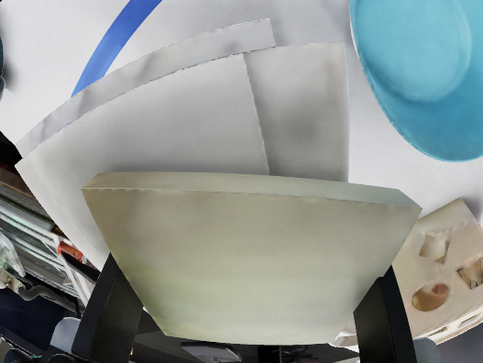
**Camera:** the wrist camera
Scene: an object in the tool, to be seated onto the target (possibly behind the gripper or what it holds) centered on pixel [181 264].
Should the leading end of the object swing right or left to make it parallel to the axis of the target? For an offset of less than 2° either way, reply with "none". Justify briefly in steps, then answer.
Leading end at (247, 279)
10 mm back along its center line: (246, 305)
If it were straight, that would be at (245, 306)
The difference has a component of 0.3 px left
At about 3.18 px/mm, that's 0.3 / 3.18 = 0.1 mm
Its rear end leans asin(0.1 / 10) = 1° that way, so its leading end points right
=> none
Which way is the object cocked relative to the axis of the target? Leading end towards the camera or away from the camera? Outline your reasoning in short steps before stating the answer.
If it were straight, the object would be seen about 59° from end-on
It's seen about 55° from end-on
Its rear end leans 59 - 55 = 4° towards the camera, so its leading end points away from the camera
=> Away
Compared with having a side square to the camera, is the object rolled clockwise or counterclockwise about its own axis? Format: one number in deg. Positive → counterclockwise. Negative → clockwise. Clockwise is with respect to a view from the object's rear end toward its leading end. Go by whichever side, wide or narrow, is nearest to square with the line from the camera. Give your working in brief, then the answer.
Across its leading end, its midline runs from (141, 271) to (355, 278)
Square to the camera, that would run from (140, 270) to (354, 280)
So it's rolled about 1° counterclockwise
=> 1
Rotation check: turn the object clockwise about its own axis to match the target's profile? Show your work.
Across its leading end, its midline runs from (141, 271) to (355, 278)
Matched to the target, that would run from (150, 285) to (361, 263)
So it's rolled about 13° clockwise
=> No
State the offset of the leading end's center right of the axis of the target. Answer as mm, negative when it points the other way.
23.2
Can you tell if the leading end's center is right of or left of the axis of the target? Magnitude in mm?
23.2 mm right
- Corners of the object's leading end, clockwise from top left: (98, 171), (402, 179), (325, 326), (169, 320)
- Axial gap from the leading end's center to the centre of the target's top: 3.7 mm
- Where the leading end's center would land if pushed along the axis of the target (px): (247, 270)
